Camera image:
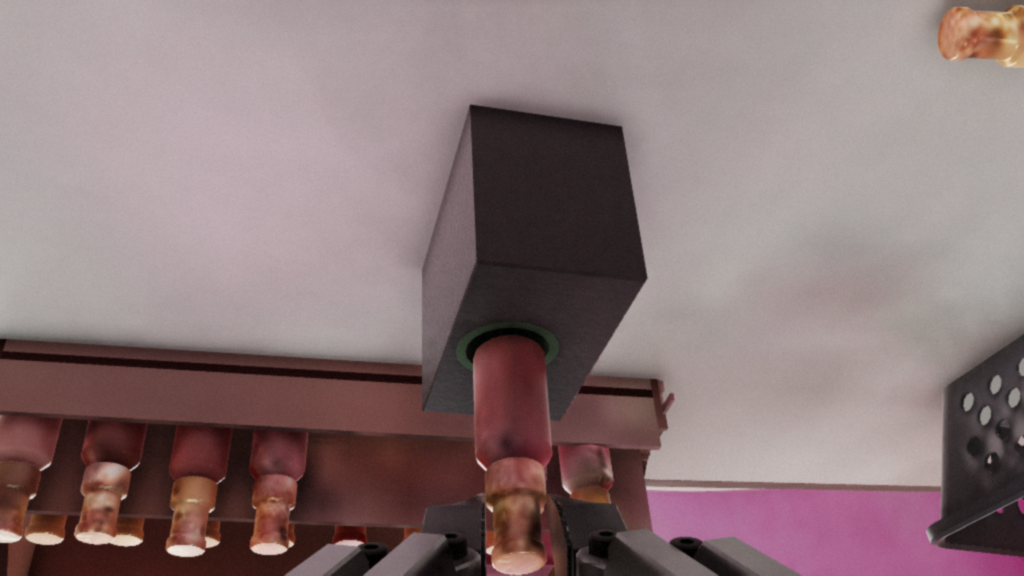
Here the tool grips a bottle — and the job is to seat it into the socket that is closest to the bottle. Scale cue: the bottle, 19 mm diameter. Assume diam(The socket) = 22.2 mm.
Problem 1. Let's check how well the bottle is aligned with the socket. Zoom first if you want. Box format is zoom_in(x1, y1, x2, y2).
zoom_in(350, 196, 730, 576)
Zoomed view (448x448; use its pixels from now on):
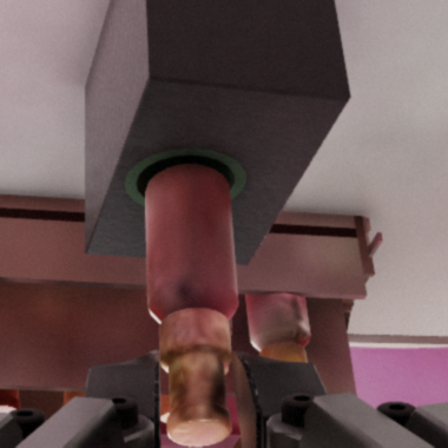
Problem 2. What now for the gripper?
Swing the bottle's back end 3° further from the camera, pivoting on its leading end. Move the bottle 1.7 mm further from the camera. Then push it straight in.
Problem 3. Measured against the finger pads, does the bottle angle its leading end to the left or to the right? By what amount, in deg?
Left, 1°
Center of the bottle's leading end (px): [187, 185]
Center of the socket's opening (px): [185, 182]
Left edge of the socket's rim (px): [135, 185]
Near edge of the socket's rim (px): [183, 155]
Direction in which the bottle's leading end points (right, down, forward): [-0.05, -0.78, 0.62]
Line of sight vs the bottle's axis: 55°
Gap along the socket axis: 1.8 mm
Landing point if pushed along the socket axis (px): [186, 178]
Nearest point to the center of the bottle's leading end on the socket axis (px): [185, 188]
